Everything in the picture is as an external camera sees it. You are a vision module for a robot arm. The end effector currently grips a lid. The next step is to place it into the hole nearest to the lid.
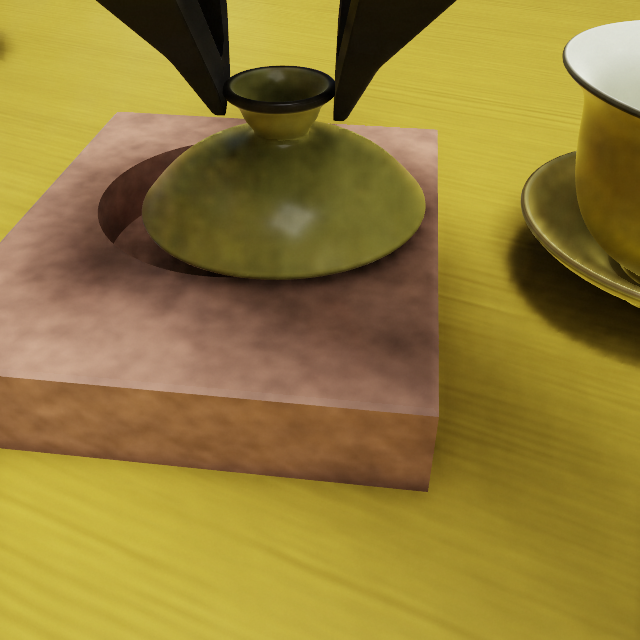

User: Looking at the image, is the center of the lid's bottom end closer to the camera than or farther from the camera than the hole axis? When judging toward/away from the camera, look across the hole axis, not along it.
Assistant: closer
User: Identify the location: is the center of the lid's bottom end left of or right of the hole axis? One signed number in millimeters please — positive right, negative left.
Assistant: 11
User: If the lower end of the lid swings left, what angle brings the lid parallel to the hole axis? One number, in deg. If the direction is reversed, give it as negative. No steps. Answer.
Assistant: 1
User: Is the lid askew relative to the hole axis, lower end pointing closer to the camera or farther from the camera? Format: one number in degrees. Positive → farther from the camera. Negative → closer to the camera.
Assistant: 0
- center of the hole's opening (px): (244, 197)
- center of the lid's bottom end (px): (284, 203)
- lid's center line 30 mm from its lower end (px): (280, 95)
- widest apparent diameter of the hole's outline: 289 px
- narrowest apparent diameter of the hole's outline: 137 px
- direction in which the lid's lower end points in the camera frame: [0.01, 0.80, 0.60]
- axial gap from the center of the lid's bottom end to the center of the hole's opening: 1 mm
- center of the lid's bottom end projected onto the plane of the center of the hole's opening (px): (284, 206)
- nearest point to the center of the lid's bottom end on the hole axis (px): (243, 193)
